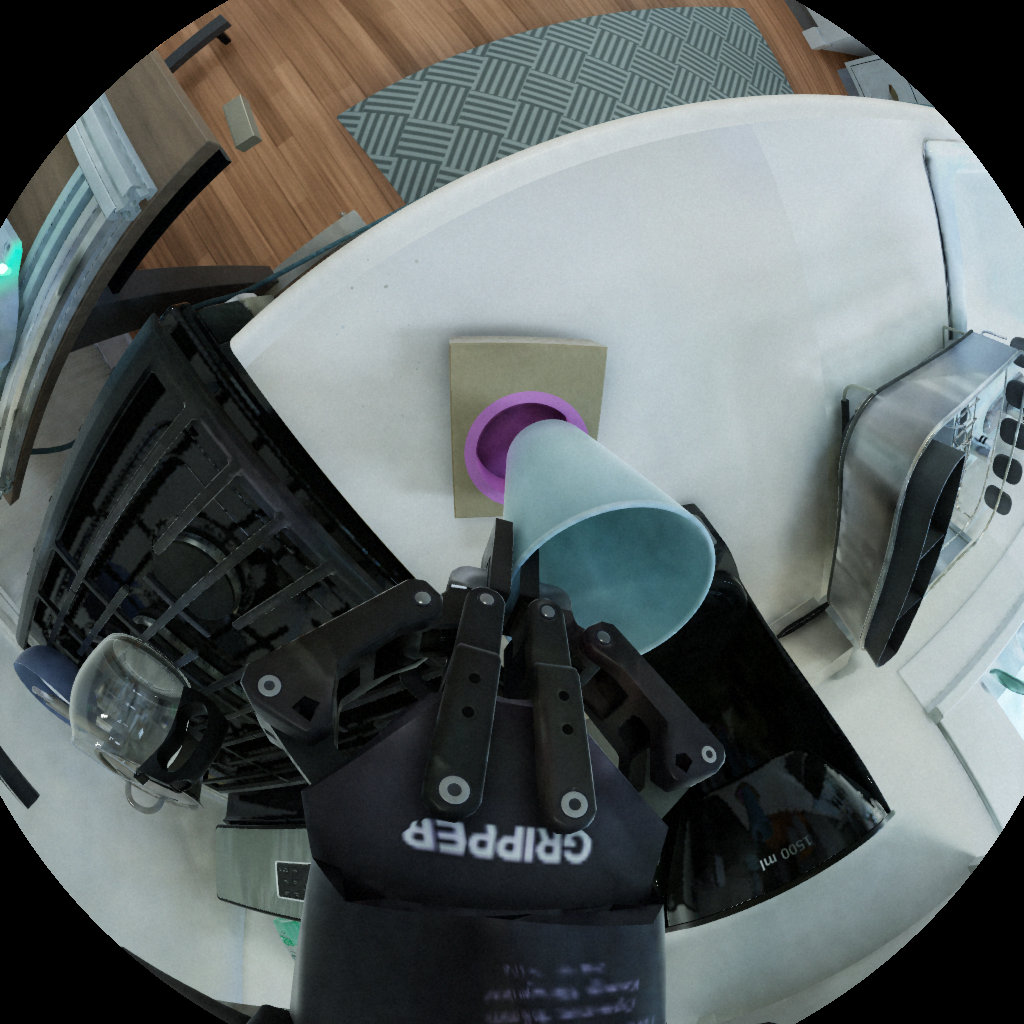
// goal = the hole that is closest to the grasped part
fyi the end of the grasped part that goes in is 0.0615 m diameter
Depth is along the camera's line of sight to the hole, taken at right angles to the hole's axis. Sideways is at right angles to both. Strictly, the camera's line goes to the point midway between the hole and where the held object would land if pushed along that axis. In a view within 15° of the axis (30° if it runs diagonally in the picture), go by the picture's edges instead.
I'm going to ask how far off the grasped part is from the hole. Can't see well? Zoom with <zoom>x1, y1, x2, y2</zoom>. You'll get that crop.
<zoom>410, 360, 720, 670</zoom>
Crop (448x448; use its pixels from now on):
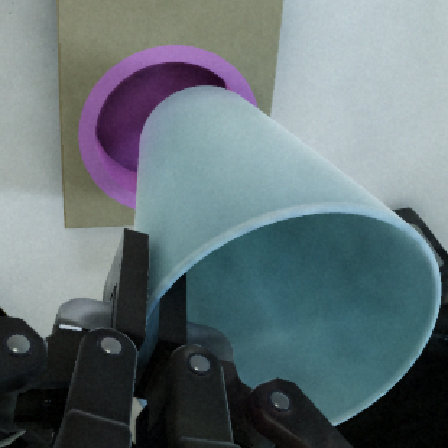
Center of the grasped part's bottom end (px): [200, 142]
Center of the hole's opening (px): [171, 134]
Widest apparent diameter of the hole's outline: 150 px
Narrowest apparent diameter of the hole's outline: 135 px
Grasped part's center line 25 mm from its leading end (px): [212, 168]
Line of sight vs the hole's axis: 25.5 deg
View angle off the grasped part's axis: 27.6 deg
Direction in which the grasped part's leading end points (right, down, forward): [-0.12, -0.53, 0.84]
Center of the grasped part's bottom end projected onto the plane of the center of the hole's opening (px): [199, 140]
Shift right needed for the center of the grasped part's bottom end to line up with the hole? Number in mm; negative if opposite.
-10.4
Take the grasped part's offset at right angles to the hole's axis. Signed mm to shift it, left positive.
10.4 mm
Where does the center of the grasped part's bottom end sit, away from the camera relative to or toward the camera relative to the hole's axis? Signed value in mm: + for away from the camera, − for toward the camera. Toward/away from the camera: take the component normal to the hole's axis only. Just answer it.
8.9
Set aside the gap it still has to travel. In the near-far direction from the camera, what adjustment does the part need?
Move it nearer the camera.
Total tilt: 0.8 deg
